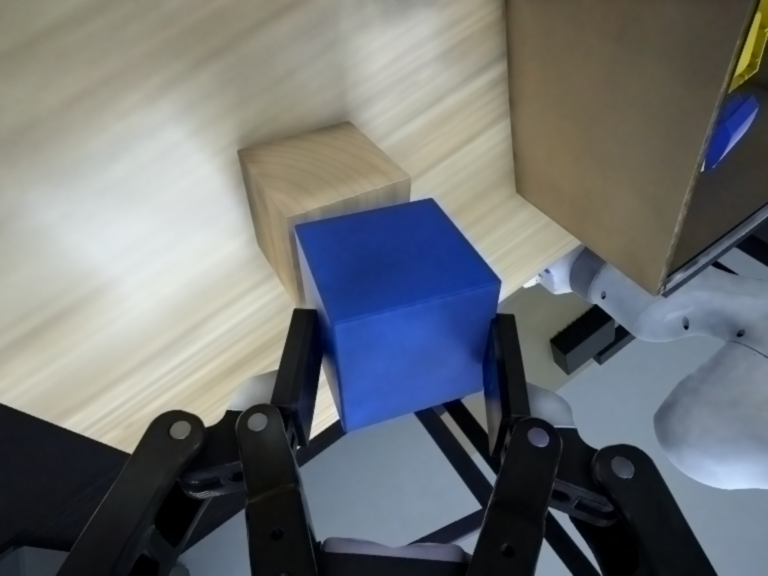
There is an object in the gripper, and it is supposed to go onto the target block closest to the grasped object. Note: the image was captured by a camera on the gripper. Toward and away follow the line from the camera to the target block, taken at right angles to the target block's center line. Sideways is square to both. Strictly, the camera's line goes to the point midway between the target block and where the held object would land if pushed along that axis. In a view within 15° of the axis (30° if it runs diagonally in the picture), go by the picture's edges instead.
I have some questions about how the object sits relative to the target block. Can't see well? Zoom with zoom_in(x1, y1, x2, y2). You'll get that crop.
zoom_in(190, 130, 480, 420)
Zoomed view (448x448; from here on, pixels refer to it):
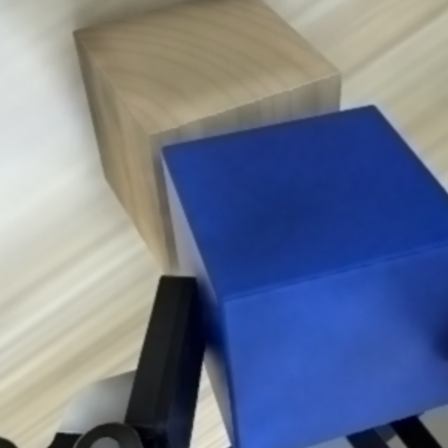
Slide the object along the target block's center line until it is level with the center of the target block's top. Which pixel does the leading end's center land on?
(254, 186)
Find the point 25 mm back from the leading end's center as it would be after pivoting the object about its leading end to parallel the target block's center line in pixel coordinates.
(328, 277)
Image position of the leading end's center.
(275, 211)
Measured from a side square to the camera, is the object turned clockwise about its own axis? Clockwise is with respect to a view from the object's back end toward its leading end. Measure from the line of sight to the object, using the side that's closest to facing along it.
Yes
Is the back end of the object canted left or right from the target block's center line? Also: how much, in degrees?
Left, 7 degrees
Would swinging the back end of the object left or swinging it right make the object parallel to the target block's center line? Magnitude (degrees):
Right, 7 degrees
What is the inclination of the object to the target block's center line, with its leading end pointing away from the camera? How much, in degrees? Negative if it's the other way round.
+10
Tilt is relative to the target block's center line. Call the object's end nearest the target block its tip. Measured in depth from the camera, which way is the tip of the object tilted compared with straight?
Away from the camera
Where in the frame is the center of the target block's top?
(254, 185)
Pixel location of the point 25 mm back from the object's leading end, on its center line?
(309, 276)
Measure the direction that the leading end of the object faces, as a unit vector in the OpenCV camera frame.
[-0.33, -0.61, 0.72]
